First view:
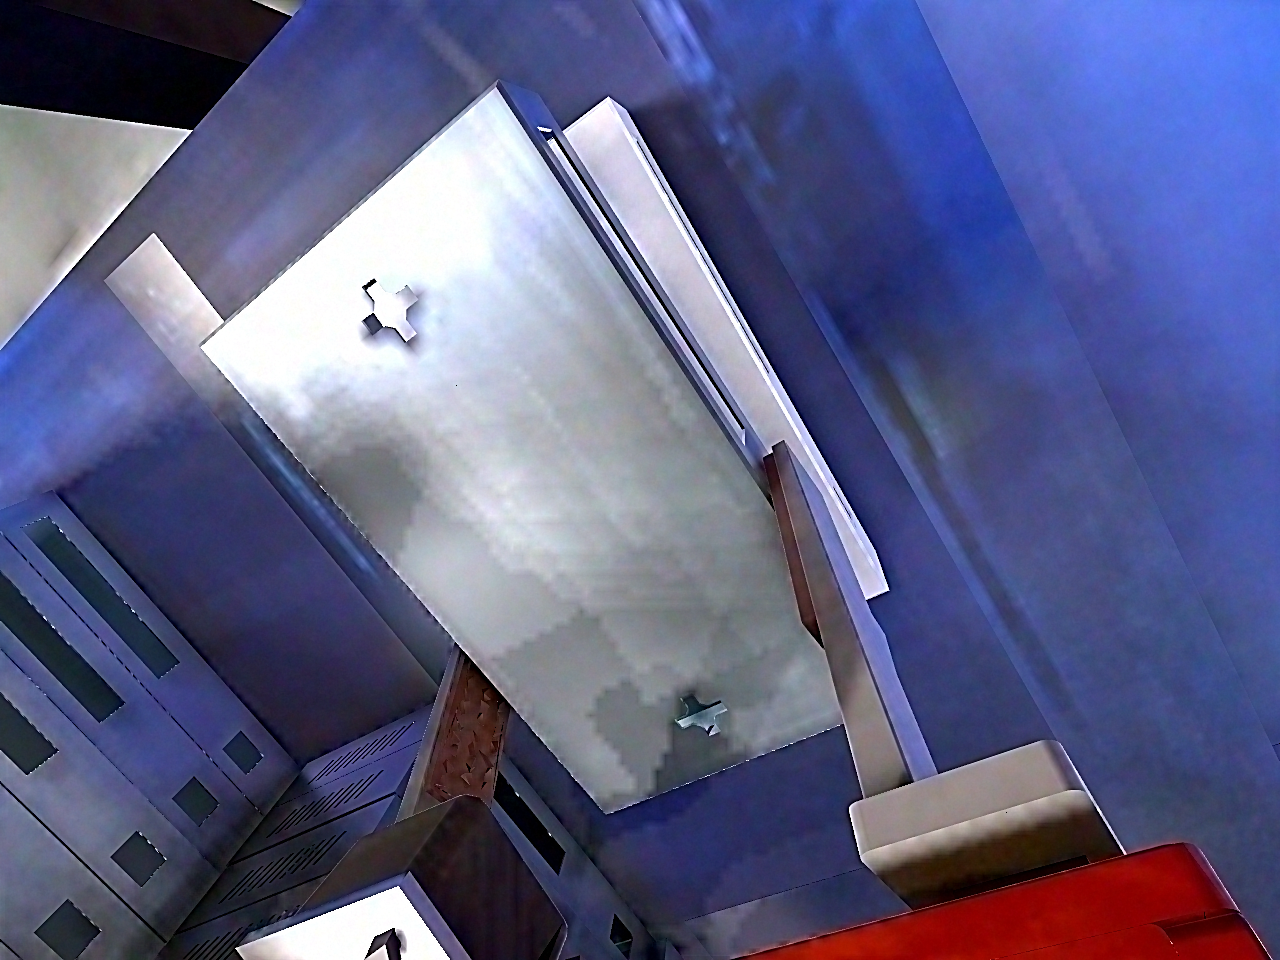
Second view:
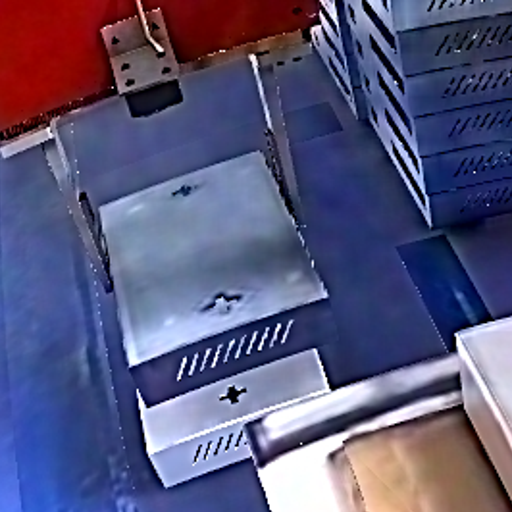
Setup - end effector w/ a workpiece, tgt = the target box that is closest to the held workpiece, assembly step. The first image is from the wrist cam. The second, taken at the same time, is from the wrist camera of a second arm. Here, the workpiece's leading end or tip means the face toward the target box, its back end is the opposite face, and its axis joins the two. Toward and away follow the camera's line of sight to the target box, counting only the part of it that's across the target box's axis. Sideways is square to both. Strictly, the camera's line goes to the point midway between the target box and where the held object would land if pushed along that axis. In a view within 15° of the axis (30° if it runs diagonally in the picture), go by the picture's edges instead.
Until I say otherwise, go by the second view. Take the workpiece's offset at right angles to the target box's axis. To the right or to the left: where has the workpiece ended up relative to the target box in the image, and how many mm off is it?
To the right, 7.2 mm
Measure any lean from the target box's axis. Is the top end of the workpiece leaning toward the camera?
No
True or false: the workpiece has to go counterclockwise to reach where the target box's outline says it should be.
False.
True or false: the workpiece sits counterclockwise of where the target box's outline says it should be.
True.
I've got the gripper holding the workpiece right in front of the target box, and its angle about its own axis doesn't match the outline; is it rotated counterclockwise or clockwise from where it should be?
It's rotated 2° counterclockwise from where it should be.
